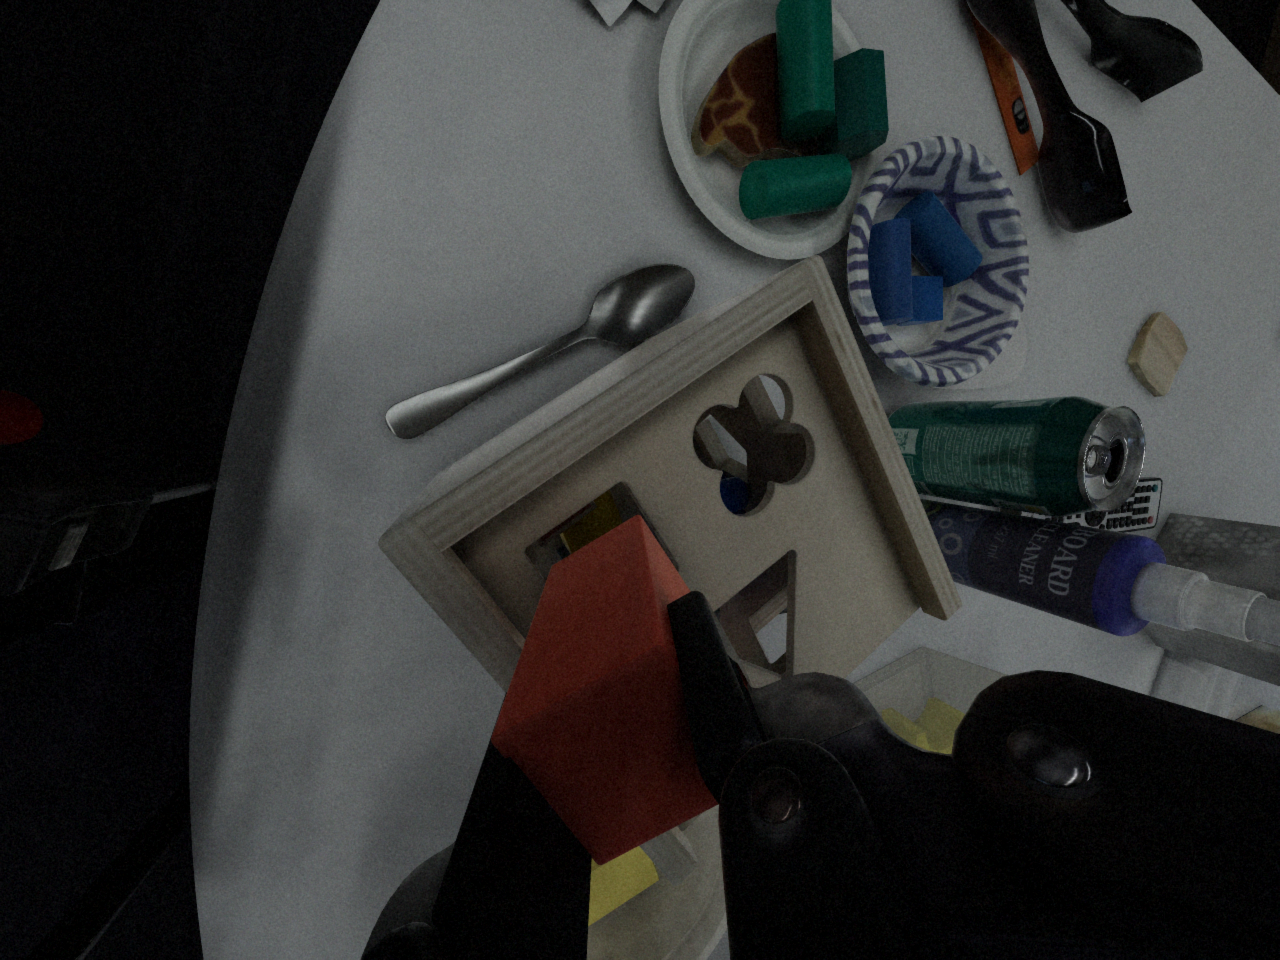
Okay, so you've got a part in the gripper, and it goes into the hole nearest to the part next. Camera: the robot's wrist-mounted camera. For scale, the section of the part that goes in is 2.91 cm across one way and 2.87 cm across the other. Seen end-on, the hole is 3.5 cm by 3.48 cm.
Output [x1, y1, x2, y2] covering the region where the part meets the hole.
[440, 290, 990, 840]
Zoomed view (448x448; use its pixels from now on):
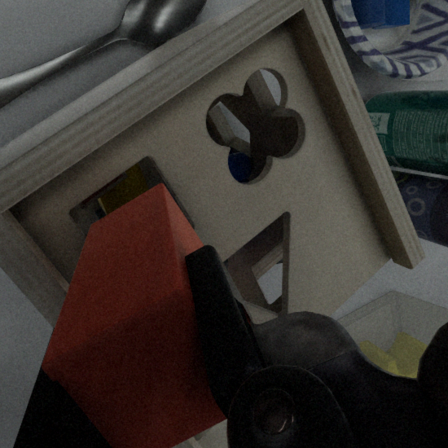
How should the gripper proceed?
Swing the part's back end 17° right and 6° up in the image, pivoting on its leading end. Move the part 2.4 mm left and 3.3 mm up in the image. Then slide it straight in.
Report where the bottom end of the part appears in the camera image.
(148, 236)
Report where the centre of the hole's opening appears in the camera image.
(135, 220)
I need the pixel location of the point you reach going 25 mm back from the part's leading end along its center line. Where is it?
(149, 277)
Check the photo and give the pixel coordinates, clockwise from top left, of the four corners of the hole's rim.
(66, 212), (149, 153), (196, 228), (122, 286)
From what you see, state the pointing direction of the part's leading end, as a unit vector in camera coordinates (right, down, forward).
[-0.05, -0.23, 0.97]
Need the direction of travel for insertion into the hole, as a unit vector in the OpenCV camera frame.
[-0.33, -0.12, 0.94]
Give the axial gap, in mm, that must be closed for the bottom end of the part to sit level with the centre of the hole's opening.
7.8 mm
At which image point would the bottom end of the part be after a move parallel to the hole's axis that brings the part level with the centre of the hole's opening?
(142, 229)
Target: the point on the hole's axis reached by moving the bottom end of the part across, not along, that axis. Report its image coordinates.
(141, 227)
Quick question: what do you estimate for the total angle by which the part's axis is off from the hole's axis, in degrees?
18
